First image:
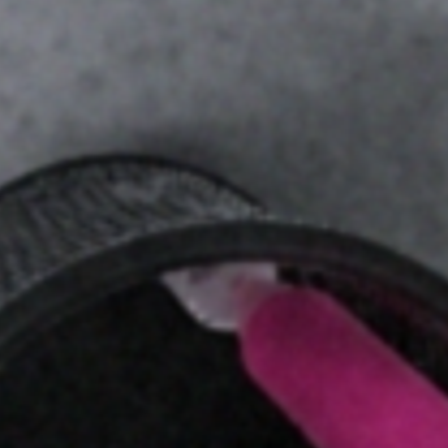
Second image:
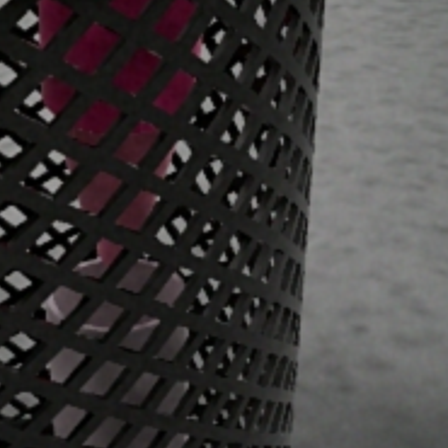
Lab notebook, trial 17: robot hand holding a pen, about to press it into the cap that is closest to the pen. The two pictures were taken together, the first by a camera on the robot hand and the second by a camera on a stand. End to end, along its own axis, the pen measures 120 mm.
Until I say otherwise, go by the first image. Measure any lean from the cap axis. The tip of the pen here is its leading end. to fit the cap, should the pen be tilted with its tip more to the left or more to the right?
right
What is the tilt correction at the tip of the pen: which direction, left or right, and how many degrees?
Right, 7°
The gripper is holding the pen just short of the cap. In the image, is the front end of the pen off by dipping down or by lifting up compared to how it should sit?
up
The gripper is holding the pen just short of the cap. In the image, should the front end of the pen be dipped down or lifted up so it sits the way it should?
down
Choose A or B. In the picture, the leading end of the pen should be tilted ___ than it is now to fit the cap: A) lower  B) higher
A
